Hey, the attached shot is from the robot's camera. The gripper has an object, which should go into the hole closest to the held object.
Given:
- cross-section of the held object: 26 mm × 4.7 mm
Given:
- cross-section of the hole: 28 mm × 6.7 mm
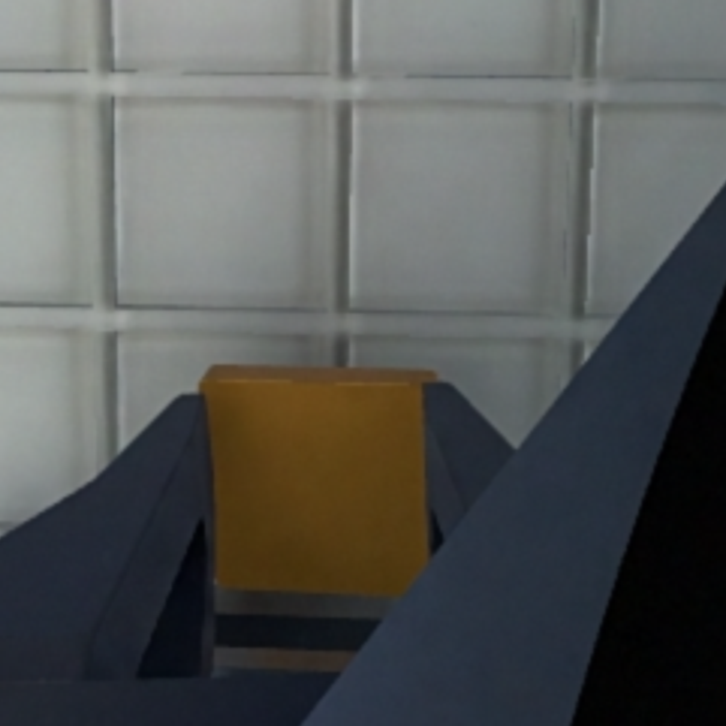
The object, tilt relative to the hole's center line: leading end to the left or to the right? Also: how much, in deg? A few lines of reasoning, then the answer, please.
Leading end at (331, 584)
20 mm back along its center line: (320, 424)
If it were straight, that would be at (333, 428)
The difference has a component of 12.6 px to the left
At about 9.16 px/mm, that's 12.6 / 9.16 = 1.4 mm
Its rear end leans asin(1.4 / 20) = 4° that way, so its leading end points to the right
Answer: right, 4°
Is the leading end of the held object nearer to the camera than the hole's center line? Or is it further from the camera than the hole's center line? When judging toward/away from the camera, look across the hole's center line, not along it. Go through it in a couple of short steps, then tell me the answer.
Leading end at (331, 584), hole at (327, 633)
Gap along the axis ≈ 2.1 mm
Pushed straight in, it lands at (331, 599)
Its miss has a component of 34.1 px further from the camera
Scale that way ≈ 4.93 px/mm
Offset = 34.1 / 4.93 = 6.9 mm
Answer: further
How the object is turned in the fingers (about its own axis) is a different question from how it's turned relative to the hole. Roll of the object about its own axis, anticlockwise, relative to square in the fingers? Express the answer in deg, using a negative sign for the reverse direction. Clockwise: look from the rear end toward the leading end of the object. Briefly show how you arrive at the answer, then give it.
Across its leading end, its midline runs from (220, 578) to (445, 589)
Square in the fingers, that would run from (217, 590) to (446, 577)
So it's rolled about 12° clockwise
Answer: -12
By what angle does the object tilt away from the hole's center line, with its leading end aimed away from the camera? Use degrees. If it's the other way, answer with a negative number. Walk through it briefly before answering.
If it were straight, the object would be seen about 57° from end-on
It's seen about 61° from end-on
Its rear end leans 61 - 57 = 4° further from the camera, so its leading end points nearer to the camera
Answer: -4
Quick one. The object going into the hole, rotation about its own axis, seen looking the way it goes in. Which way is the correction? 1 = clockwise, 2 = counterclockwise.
2
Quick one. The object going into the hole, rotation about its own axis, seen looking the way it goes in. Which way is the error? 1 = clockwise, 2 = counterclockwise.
1
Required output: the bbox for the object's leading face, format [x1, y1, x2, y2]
[215, 568, 448, 599]
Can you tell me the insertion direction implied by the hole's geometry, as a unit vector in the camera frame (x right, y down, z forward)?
[0.00, 0.89, 0.46]
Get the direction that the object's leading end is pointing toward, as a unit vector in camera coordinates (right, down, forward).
[0.07, 0.91, 0.41]
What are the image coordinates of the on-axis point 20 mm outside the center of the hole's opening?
(328, 477)
